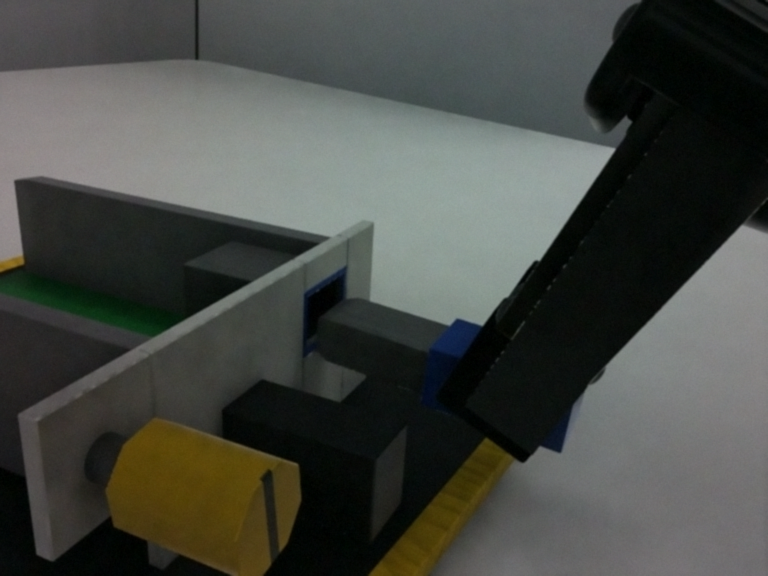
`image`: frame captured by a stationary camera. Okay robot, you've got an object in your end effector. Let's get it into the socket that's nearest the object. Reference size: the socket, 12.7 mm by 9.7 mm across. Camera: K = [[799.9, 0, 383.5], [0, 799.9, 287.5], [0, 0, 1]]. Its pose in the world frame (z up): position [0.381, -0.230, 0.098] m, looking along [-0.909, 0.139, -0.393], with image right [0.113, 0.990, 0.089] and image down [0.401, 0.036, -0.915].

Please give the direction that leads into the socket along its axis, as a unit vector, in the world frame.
[-0.52, -0.85, -0.04]

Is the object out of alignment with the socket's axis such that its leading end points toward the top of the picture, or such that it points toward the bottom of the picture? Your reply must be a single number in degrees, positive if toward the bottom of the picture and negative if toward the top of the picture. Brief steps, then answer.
Leading end at [328, 324]
30 mm back along its center line: [474, 371]
If it were straight, that would be at [475, 361]
The difference has a component of 10.2 px toward the bottom of the picture
At about 5.56 px/mm, that's 10.2 / 5.56 = 1.8 mm
Its back end leans asin(1.8 / 30) = 3° that way, so its leading end points toward the top of the picture
=> -3

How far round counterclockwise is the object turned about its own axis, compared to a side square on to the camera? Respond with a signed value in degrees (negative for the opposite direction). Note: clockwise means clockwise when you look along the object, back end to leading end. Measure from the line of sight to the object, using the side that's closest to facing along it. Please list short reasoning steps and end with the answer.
Across its leading end, its midline runs from [327, 342] to [330, 305]
Square to the camera, that would run from [322, 343] to [335, 304]
So it's rolled about 31° counterclockwise
=> +31

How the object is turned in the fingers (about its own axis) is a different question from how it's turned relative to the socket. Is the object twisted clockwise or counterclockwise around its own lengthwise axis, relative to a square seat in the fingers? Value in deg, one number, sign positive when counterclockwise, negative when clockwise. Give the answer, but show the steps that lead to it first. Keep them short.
Across its leading end, its midline runs from [327, 342] to [330, 305]
Square in the fingers, that would run from [327, 342] to [330, 305]
So it's rolled about 0°
=> 0

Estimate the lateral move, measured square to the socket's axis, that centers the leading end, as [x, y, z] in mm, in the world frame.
[-2.5, 1.5, 1.1]

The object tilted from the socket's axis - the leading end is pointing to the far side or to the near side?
near side

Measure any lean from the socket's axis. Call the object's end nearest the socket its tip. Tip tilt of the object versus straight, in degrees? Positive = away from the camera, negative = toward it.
-2°

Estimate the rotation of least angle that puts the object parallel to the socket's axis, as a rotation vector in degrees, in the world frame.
[3, -2, 0]

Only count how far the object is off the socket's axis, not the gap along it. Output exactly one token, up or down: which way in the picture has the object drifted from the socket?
down

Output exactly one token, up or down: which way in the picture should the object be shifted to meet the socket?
up

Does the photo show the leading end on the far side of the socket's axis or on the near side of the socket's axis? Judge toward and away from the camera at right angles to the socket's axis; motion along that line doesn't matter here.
near side

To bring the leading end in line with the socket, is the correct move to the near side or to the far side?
far side

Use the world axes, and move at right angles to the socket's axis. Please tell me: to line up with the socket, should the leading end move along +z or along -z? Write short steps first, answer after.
Move toward the bottom of the picture ≈ -2.3 mm, along [0.41, -0.21, -0.89]
Move to the far side ≈ 2.1 mm, along [-0.75, 0.48, -0.46]
z: -2.3 × -0.89 + 2.1 × -0.46 = 1.1 mm
=> +z

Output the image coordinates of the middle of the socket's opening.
[325, 311]

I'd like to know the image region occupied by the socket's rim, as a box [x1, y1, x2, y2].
[307, 276, 342, 348]

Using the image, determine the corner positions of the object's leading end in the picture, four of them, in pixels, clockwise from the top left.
[316, 316], [343, 295], [340, 331], [313, 353]

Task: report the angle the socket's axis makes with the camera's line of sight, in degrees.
65°

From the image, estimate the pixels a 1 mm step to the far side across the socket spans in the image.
2.2

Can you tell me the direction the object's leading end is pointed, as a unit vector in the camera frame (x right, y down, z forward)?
[-0.90, -0.27, 0.34]

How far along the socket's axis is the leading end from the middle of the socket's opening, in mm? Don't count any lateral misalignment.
2.4 mm

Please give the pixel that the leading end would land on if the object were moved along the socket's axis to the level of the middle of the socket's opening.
[318, 321]
